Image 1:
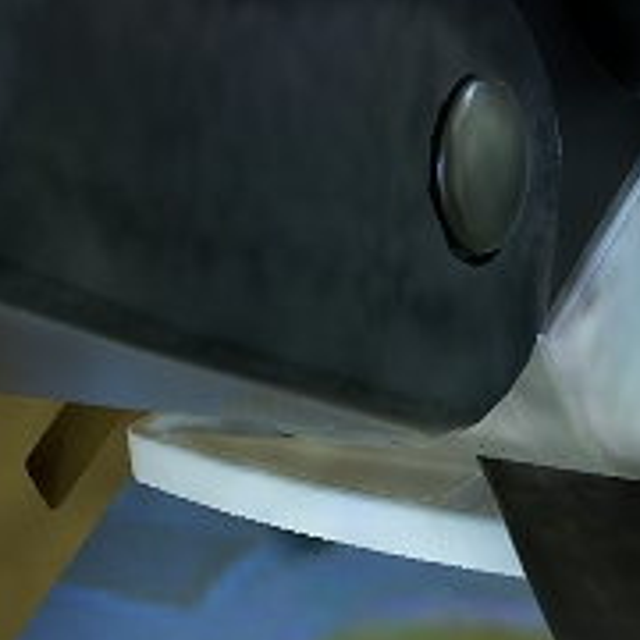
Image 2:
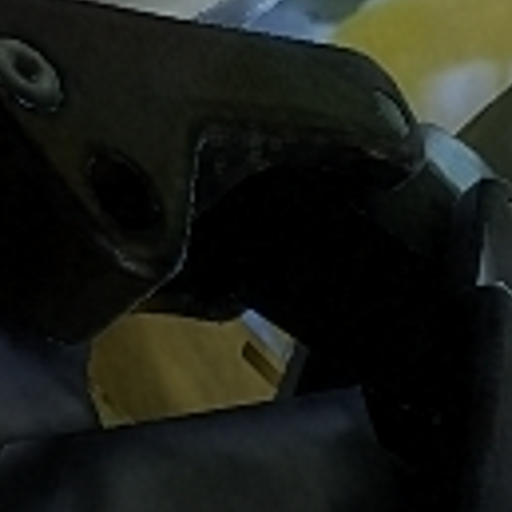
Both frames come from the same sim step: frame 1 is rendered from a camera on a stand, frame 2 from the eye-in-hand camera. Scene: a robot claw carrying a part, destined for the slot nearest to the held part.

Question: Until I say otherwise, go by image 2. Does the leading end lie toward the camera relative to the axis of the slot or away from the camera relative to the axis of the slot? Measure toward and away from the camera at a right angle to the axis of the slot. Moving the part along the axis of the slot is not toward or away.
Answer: Away
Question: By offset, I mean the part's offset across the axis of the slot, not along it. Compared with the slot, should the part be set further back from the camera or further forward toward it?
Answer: Further forward
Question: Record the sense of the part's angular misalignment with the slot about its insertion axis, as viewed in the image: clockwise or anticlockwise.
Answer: clockwise
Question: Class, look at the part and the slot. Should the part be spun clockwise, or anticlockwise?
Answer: anticlockwise
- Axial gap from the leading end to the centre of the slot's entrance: 2.2 mm
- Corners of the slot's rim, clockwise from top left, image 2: (246, 338), (303, 397), (298, 414), (240, 354)
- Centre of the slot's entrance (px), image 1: (95, 408)
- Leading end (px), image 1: (138, 444)
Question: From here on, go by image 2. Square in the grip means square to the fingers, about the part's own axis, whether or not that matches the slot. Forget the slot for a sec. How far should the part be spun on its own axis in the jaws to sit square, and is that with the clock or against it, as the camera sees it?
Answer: 25 degrees against the clock
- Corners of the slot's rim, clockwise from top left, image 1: (136, 304), (164, 356), (53, 515), (22, 464)
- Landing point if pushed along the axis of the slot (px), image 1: (104, 439)
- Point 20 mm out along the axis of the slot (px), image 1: (418, 450)
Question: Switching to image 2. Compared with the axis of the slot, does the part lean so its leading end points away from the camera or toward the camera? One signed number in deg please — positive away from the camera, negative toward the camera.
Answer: 0
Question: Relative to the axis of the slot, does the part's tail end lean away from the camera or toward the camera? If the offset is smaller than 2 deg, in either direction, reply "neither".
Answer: neither
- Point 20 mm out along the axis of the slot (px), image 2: (377, 294)
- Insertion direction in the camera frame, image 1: [-0.86, -0.13, 0.50]
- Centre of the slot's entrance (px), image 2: (272, 376)
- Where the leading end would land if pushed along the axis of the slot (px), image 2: (277, 370)
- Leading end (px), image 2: (288, 362)
